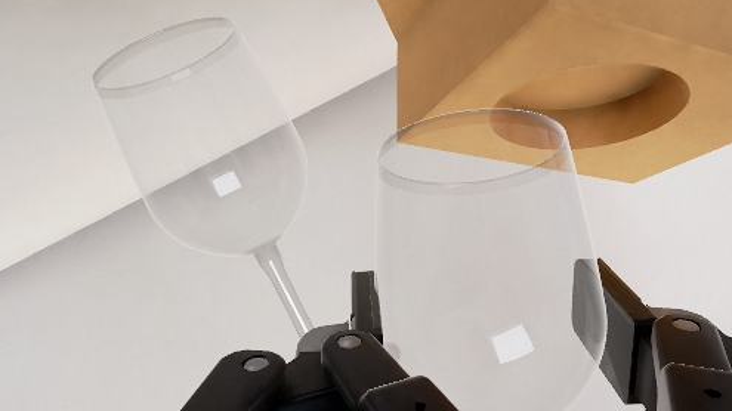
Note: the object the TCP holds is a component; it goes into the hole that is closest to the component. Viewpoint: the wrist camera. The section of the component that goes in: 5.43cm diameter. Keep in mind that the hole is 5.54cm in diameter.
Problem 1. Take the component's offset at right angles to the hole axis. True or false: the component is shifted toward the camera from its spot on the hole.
True

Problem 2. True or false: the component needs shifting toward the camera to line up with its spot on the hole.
False

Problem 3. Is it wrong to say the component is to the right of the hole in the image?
Yes

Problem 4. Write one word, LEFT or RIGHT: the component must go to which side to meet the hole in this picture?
RIGHT

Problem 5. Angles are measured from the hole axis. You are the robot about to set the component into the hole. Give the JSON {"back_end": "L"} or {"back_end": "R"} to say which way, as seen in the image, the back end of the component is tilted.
{"back_end": "R"}

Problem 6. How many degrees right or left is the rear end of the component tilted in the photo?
3.1° right.

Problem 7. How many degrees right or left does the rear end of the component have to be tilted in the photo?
3.1° left.
